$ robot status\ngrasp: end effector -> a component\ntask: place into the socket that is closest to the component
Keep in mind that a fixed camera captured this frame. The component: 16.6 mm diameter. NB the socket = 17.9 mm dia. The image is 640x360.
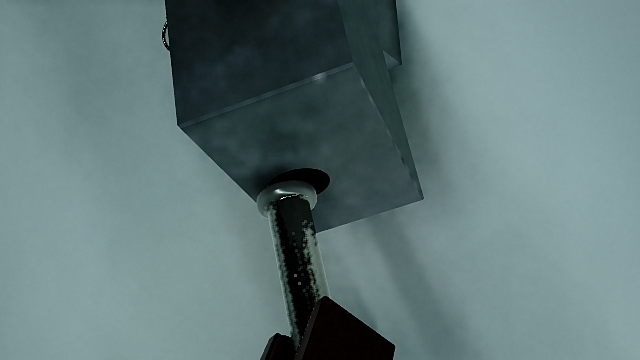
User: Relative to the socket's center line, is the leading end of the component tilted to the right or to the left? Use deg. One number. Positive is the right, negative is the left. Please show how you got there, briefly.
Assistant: Leading end at [285, 195]
30 mm back along its center line: [306, 293]
If it were straight, that would be at [303, 296]
The difference has a component of 3.1 px to the right
At about 3.91 px/mm, that's 3.1 / 3.91 = 0.8 mm
Its back end leans asin(0.8 / 30) = 2° that way, so its leading end points to the left
Answer: -2
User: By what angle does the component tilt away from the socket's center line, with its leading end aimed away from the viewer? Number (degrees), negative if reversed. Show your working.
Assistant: Leading end at [285, 195]
30 mm back along its center line: [306, 293]
If it were straight, that would be at [303, 296]
The difference has a component of 2.3 px toward the viewer
At about 1.39 px/mm, that's 2.3 / 1.39 = 1.7 mm
Its back end leans asin(1.7 / 30) = 3° that way, so its leading end points away from the viewer
Answer: 3
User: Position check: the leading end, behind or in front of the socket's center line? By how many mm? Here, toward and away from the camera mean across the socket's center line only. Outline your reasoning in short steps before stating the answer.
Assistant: Leading end at [285, 195], socket at [298, 185]
Gap along the axis ≈ 3.0 mm
Pushed straight in, it lands at [284, 186]
Its miss has a component of 1.8 px toward the viewer
Scale that way ≈ 1.74 px/mm
Offset = 1.8 / 1.74 = 1.0 mm
Answer: 1.0 mm in front
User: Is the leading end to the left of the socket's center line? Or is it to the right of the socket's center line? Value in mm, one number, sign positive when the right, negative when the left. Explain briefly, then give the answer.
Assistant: Leading end at [285, 195], socket at [298, 185]
Gap along the axis ≈ 3.0 mm
Pushed straight in, it lands at [284, 186]
Its miss has a component of 14.4 px to the left
Scale that way ≈ 3.58 px/mm
Offset = 14.4 / 3.58 = 4.0 mm
Answer: -4.0
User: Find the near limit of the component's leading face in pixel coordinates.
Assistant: [282, 179]
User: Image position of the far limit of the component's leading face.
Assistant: [288, 210]
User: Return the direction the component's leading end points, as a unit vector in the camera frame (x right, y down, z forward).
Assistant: [-0.20, -0.82, 0.53]
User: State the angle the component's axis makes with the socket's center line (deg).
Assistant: 4
